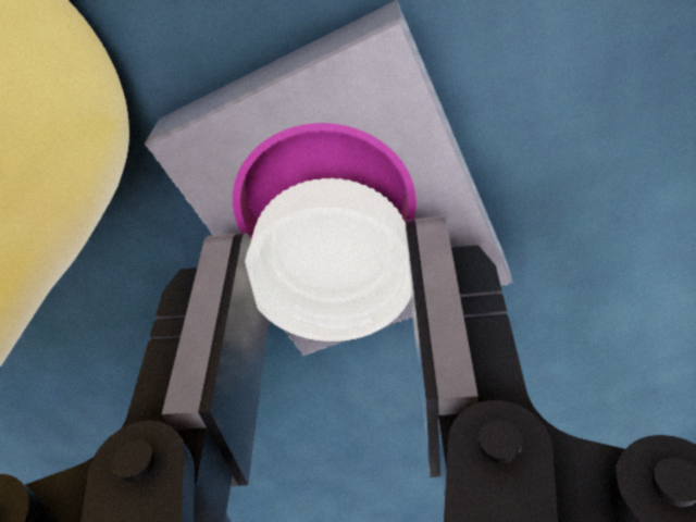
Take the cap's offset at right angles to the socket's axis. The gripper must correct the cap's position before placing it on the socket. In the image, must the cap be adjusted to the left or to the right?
To the left

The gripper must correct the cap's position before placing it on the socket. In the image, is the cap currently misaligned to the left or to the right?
To the right

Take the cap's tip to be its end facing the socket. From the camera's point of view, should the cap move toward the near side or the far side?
Toward the near side.
